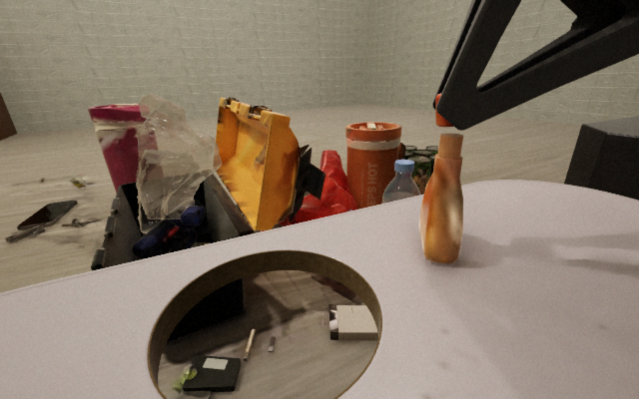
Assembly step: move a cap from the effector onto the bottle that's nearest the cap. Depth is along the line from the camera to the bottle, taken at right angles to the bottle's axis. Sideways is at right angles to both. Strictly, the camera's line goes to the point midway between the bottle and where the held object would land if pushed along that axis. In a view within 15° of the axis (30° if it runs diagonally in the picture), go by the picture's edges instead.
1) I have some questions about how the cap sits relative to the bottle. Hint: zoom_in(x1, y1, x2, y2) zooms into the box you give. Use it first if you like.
zoom_in(410, 70, 510, 170)
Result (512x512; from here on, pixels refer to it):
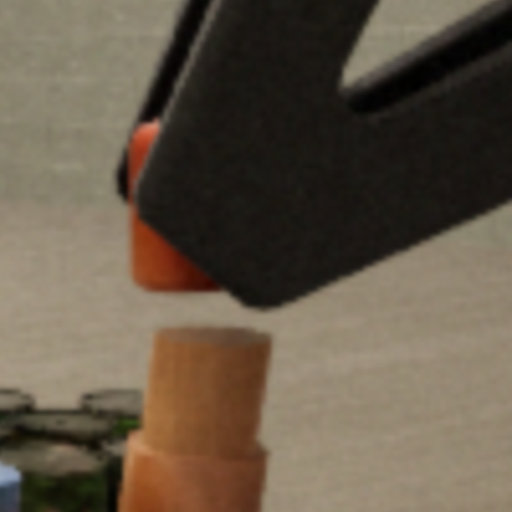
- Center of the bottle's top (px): (212, 335)
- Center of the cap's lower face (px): (210, 280)
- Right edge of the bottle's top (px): (274, 337)
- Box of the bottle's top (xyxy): [154, 325, 273, 345]
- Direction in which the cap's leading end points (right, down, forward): [0.17, 0.91, 0.36]
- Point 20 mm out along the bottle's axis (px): (248, 80)
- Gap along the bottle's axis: 3.8 mm
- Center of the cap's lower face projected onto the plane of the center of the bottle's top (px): (203, 325)

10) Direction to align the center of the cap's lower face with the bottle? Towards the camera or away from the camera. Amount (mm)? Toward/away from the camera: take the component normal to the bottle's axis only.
Hard to tell from this view: probably between 6.0 mm towards and 4.0 mm away. A closer look or another angle would help.

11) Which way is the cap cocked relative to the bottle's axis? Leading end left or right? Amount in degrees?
Right, 8.0 degrees
